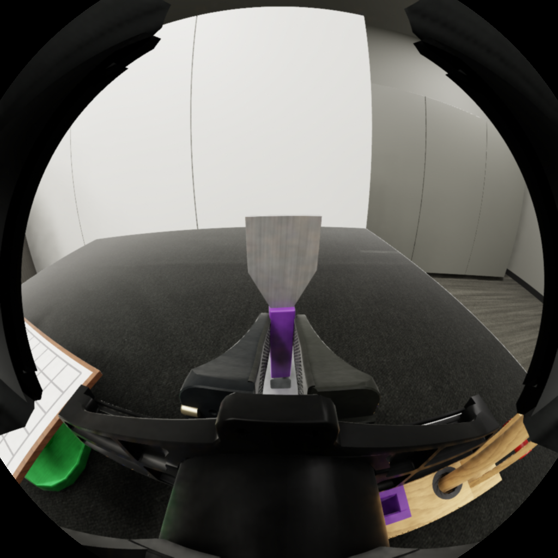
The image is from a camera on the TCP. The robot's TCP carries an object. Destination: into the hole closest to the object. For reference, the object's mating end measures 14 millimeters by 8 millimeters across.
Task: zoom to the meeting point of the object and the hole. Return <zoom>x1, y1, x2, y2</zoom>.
<zoom>230, 310, 330, 410</zoom>
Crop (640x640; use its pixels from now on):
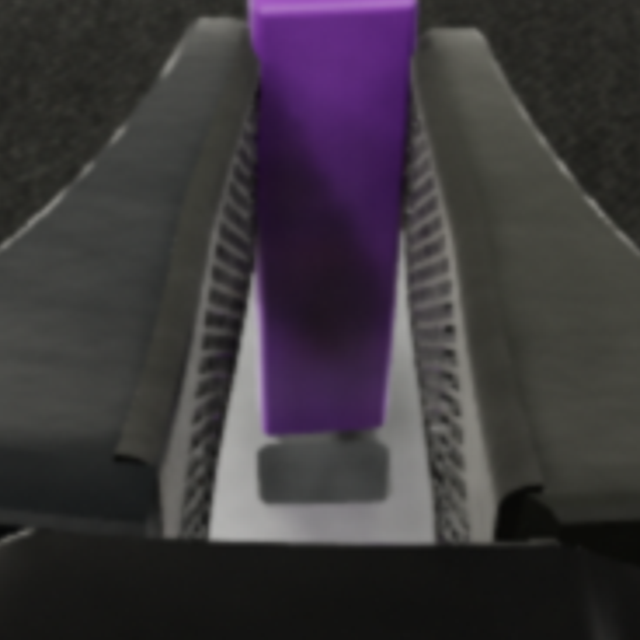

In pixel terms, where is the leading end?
(321, 408)

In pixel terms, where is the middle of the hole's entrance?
(323, 472)

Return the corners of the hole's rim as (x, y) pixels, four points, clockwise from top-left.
(257, 444), (387, 440), (392, 501), (257, 505)

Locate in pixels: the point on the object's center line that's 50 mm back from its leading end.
(329, 82)

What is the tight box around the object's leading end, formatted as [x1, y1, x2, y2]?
[256, 376, 387, 441]

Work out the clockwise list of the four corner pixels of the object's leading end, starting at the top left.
(256, 385), (378, 376), (387, 432), (261, 441)

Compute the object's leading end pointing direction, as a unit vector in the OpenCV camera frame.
[-0.01, 0.86, 0.51]

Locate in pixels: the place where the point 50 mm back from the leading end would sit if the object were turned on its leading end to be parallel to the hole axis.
(319, 59)

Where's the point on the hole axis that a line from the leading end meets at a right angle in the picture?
(323, 461)

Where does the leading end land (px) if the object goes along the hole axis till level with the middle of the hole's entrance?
(321, 420)

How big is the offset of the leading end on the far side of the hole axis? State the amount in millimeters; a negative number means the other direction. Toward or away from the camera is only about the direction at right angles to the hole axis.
+7.6

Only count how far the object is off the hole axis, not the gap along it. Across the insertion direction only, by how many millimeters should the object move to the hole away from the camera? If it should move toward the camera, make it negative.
-7.6 mm

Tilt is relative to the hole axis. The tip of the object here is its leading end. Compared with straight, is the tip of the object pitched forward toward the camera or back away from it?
The tip is pitched back away from the camera.

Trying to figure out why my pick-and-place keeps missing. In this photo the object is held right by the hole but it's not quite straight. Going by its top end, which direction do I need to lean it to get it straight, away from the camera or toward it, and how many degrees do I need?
Away from the camera, 4°

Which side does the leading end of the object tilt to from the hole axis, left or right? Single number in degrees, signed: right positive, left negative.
-1

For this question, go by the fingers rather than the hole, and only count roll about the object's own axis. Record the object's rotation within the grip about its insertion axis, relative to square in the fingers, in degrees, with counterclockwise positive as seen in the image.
+7°

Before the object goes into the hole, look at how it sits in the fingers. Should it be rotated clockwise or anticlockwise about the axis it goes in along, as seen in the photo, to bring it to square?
It should be rotated clockwise.

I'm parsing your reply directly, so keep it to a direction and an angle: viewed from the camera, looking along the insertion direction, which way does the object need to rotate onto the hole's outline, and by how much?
clockwise 4°
